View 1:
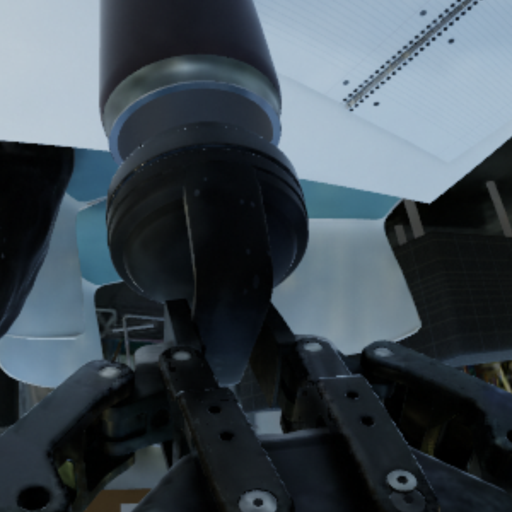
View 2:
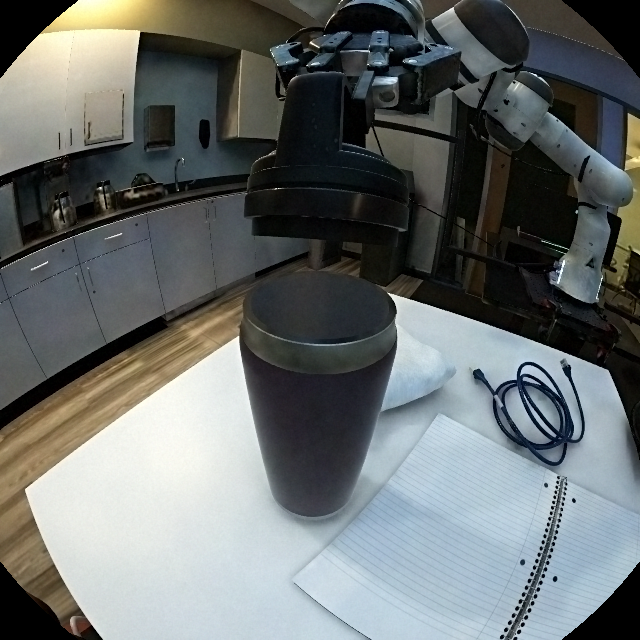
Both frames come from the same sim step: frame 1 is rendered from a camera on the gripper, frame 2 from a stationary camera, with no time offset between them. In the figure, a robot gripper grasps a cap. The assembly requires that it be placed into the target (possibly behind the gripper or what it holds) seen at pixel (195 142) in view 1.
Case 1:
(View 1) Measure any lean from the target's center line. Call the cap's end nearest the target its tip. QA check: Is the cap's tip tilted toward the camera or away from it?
The tip is tilted 14° away from the camera.

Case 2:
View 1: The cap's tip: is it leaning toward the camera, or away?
away

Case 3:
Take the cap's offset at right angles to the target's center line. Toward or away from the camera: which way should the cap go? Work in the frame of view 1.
Away from the camera

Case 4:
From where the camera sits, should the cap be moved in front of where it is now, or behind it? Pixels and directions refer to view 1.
behind

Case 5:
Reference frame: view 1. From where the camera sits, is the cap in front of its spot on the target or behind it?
in front
